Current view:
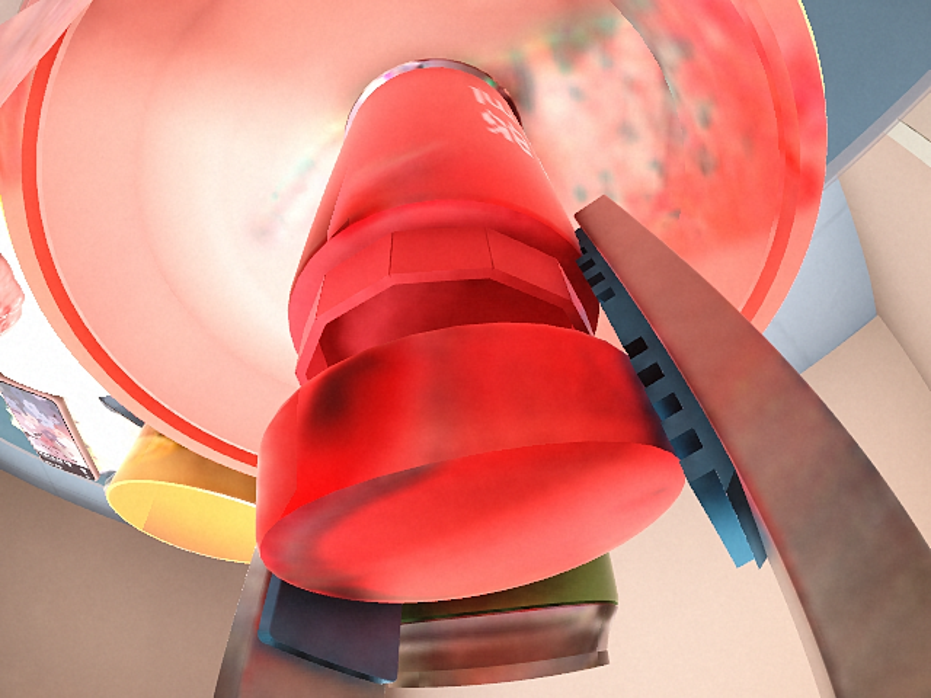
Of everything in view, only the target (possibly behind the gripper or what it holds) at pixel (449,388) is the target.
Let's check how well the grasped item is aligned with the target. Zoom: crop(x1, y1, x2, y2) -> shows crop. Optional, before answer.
crop(130, 138, 690, 698)
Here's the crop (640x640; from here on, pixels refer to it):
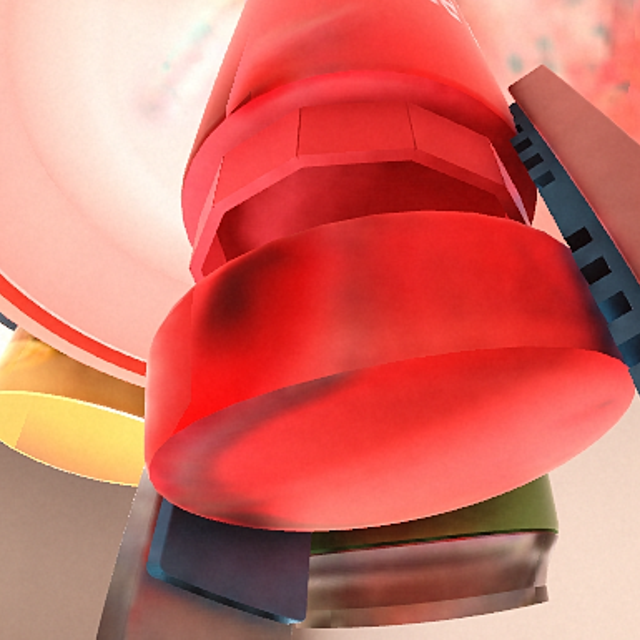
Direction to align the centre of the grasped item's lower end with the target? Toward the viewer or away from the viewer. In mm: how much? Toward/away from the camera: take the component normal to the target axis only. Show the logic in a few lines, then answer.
Leading end at (380, 371), target at (365, 286)
Gap along the axis ≈ 11.6 mm
Pushed straight on, it lands at (373, 284)
Its miss has a component of 1.3 px toward the viewer
Scale that way ≈ 5.09 px/mm
Offset = 1.3 / 5.09 = 0.3 mm
Answer: 0.3 mm away
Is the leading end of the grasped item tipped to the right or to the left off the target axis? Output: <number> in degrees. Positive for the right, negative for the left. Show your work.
Leading end at (380, 371)
10 mm back along its center line: (398, 459)
If it were straight, that would be at (388, 461)
The difference has a component of 10.3 px to the right
At about 10.45 px/mm, that's 10.3 / 10.45 = 1.0 mm
Its back end leans asin(1.0 / 10) = 6° that way, so its leading end points to the left
Answer: -6
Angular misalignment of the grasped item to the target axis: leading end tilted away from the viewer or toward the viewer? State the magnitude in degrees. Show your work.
Leading end at (380, 371)
10 mm back along its center line: (398, 459)
If it were straight, that would be at (388, 461)
The difference has a component of 0.3 px toward the viewer
At about 3.02 px/mm, that's 0.3 / 3.02 = 0.1 mm
Its back end leans asin(0.1 / 10) = 1° that way, so its leading end points away from the viewer
Answer: 1 degree away
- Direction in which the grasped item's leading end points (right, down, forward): [-0.18, -0.72, 0.67]
